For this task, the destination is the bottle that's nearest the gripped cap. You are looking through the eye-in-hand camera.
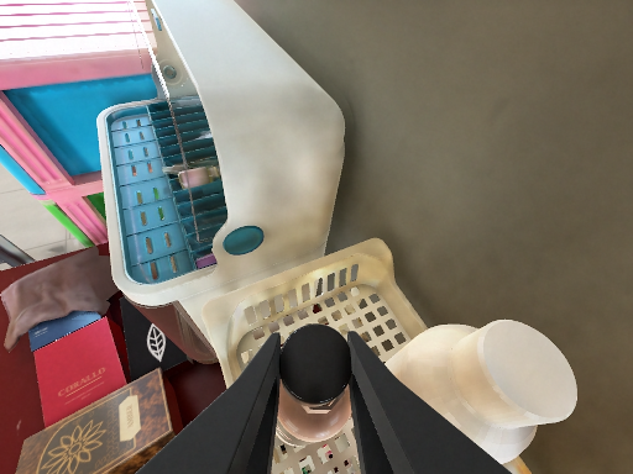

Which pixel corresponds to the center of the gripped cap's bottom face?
(312, 369)
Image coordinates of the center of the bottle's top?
(320, 381)
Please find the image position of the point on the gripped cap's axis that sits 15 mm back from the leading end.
(313, 363)
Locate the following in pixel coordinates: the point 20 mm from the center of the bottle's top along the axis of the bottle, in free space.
(326, 372)
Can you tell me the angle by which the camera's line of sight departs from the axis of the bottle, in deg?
11°
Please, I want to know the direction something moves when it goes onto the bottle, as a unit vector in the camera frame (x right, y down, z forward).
[-0.09, 0.60, 0.79]
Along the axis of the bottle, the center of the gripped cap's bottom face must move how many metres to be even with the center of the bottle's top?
Can't tell exactly when looking along the axis: probably 0.0010 to 0.0160 m. A look from the side would settle it.
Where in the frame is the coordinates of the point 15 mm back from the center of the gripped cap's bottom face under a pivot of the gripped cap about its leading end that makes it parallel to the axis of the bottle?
(316, 360)
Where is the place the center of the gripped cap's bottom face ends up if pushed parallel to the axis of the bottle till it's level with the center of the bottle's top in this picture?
(311, 373)
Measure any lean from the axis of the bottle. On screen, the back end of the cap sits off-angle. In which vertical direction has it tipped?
Down
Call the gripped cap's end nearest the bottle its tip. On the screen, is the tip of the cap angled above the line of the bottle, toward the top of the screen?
Yes
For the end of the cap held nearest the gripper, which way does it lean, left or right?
left
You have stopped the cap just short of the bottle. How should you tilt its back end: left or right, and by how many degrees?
Right, 4°
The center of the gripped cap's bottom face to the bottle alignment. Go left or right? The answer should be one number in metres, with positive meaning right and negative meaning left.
0.0042
